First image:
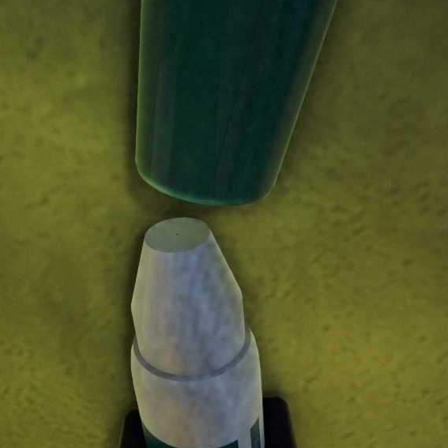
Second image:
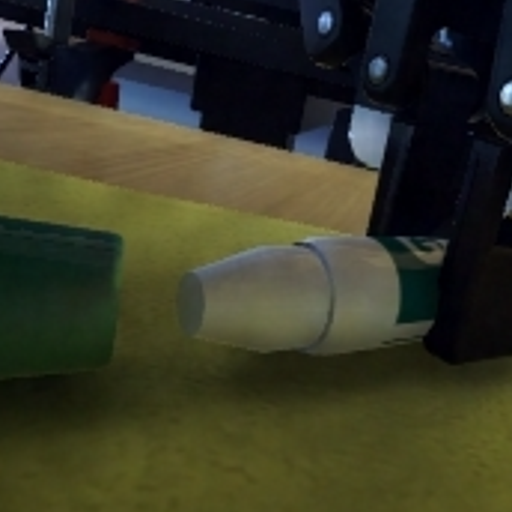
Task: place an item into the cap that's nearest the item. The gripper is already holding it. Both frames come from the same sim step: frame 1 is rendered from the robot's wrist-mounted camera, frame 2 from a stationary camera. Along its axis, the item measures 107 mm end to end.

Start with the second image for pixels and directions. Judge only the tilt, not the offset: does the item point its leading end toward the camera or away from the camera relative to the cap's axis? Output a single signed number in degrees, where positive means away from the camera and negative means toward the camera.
-14

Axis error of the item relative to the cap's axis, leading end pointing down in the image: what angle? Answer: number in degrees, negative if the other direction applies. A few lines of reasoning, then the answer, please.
Leading end at (189, 303)
30 mm back along its center line: (372, 291)
If it were straight, that would be at (399, 309)
The difference has a component of 17.0 px up in the image
At about 6.43 px/mm, that's 17.0 / 6.43 = 2.6 mm
Its back end leans asin(2.6 / 30) = 5° that way, so its leading end points down in the image
Answer: 5

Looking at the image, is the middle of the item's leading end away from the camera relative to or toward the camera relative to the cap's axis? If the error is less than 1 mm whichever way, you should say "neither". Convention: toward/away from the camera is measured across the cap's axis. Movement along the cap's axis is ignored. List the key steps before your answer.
The second image: leading end at (189, 303), cap at (114, 300)
The first image: leading end at (177, 234), cap at (204, 173)
Let g be the gap along the axis, d the offset away from the second image's camera, and s the offset downward in the second image
s ≈ 0.2 mm
In the second image it looks 8.3 mm out along the axis: 1.0 g - 0.07 d = 8.3
In the first image it looks -1.9 mm across the axis (right is positive): 0.88 d - 0.48 s = -1.9
Solving: g = 8.2 mm, d = -2.0 mm
Answer: Toward
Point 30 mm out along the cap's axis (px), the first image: (168, 365)
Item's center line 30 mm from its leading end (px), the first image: (200, 407)
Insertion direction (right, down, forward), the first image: [0.12, -0.87, -0.48]
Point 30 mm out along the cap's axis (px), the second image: (344, 306)
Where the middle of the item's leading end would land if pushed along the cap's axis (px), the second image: (115, 301)
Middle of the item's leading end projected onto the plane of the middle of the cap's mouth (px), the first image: (187, 173)

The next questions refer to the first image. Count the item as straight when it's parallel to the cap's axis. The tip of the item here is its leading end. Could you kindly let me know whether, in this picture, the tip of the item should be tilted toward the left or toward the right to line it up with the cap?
The tip should be tilted toward the right.
